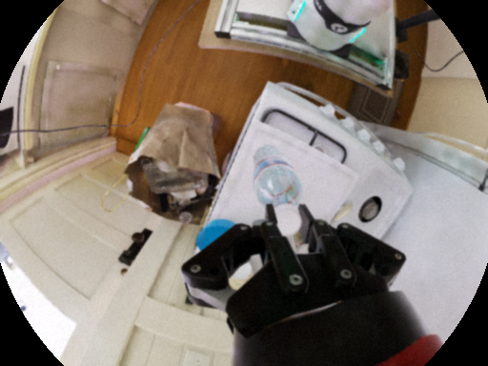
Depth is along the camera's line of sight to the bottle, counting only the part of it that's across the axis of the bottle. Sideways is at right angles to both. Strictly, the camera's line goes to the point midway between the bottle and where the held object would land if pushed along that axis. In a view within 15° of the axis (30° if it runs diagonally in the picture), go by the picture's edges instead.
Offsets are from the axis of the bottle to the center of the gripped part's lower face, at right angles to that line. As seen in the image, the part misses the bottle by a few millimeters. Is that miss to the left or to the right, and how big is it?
To the left, 2 mm

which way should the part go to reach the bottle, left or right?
right

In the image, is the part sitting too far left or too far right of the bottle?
Left

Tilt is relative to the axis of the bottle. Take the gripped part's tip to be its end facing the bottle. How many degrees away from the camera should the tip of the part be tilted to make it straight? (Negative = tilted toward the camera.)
-6°

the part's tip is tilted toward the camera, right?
no

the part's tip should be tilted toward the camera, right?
yes

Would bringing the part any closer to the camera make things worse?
Yes

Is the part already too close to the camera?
Yes

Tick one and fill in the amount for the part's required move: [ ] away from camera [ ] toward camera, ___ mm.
Away from camera, 3 mm
